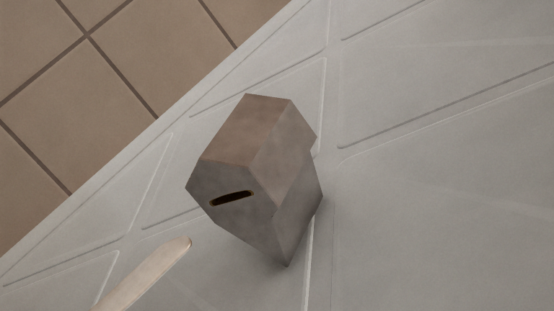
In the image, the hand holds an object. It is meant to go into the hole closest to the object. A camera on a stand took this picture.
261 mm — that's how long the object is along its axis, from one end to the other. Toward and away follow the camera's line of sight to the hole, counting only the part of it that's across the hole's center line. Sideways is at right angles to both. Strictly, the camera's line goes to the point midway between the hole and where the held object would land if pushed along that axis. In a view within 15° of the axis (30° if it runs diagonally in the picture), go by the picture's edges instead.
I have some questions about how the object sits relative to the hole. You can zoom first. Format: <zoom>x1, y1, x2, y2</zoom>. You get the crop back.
<zoom>100, 111, 300, 311</zoom>
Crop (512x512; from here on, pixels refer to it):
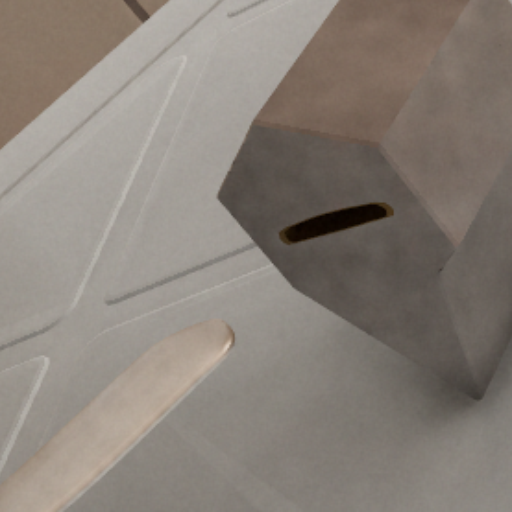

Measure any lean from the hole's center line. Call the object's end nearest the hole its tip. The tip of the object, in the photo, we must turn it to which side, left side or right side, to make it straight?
left

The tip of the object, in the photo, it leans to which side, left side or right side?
right

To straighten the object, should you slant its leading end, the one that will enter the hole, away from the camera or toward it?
away

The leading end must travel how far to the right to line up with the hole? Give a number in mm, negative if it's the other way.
4.8
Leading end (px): (220, 323)
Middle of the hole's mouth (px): (332, 222)
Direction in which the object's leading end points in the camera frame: [0.62, -0.55, 0.56]
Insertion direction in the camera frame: [0.37, -0.63, 0.68]

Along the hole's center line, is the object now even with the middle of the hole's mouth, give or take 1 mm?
No
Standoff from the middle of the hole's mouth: 20.7 mm
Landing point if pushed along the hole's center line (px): (298, 203)
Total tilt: 16 degrees
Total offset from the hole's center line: 4.8 mm
